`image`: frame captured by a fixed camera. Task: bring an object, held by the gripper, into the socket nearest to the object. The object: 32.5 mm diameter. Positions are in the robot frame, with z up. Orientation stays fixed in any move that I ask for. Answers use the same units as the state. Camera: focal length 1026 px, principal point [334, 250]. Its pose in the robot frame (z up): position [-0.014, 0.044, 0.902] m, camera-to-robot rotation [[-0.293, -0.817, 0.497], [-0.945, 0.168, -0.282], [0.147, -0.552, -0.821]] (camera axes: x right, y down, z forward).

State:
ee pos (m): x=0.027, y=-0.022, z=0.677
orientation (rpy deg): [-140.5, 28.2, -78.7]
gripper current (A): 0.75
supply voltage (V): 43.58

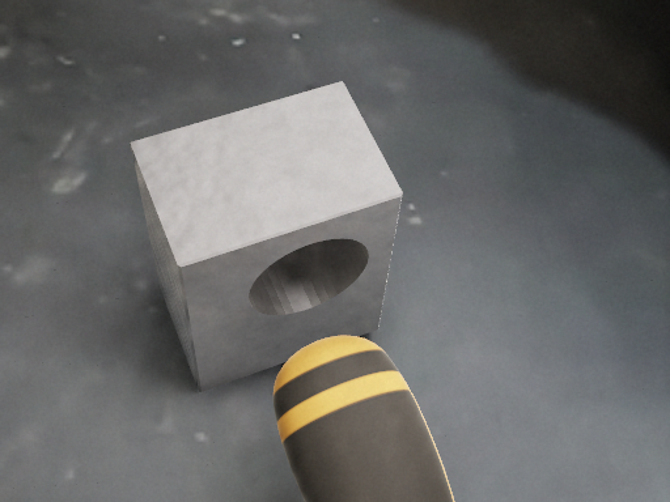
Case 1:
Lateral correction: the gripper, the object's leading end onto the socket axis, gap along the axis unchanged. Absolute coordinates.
x=0.028, y=-0.033, z=0.662
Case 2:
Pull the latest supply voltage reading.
43.58 V
